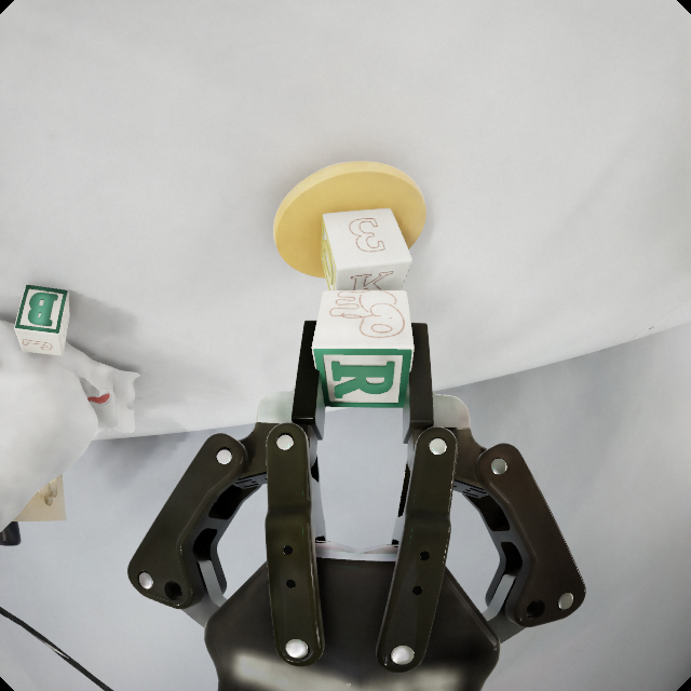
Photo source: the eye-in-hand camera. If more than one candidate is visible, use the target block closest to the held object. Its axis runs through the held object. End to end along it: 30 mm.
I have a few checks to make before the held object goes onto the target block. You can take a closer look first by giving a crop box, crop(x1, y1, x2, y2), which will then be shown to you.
crop(250, 200, 480, 430)
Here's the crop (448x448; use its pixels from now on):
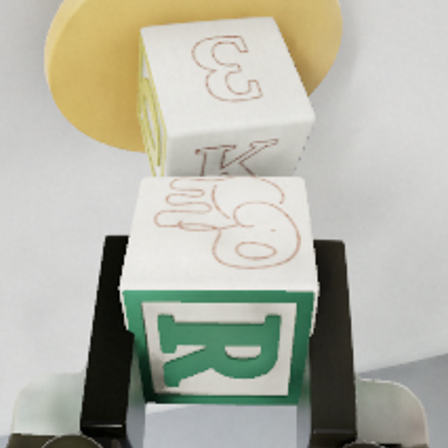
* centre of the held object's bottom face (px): (223, 236)
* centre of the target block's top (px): (234, 169)
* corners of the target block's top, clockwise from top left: (166, 134), (319, 117), (287, 197), (159, 216)
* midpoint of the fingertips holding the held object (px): (224, 266)
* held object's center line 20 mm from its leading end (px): (221, 309)
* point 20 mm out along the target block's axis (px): (259, 253)
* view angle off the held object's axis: 39.4°
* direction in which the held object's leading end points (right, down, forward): [0.07, -0.69, 0.72]
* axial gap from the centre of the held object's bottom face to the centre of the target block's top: 14.8 mm
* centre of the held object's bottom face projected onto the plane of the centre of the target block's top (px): (206, 175)
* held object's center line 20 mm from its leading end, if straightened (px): (249, 330)
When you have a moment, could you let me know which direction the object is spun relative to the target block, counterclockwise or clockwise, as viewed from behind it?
Counterclockwise
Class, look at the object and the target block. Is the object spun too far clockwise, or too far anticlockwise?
anticlockwise
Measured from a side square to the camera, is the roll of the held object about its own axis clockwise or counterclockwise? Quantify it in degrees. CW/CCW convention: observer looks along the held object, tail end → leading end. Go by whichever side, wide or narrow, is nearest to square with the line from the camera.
2.3° counterclockwise
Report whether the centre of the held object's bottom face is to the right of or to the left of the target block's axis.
left
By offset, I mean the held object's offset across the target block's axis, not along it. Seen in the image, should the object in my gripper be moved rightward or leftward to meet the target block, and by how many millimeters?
Rightward, 5.9 mm
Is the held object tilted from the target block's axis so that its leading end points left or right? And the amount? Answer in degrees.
10.2° right
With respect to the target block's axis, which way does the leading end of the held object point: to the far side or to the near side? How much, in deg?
26.6° to the far side
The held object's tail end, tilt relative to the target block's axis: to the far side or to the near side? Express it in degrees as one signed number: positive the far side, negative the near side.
-26.6
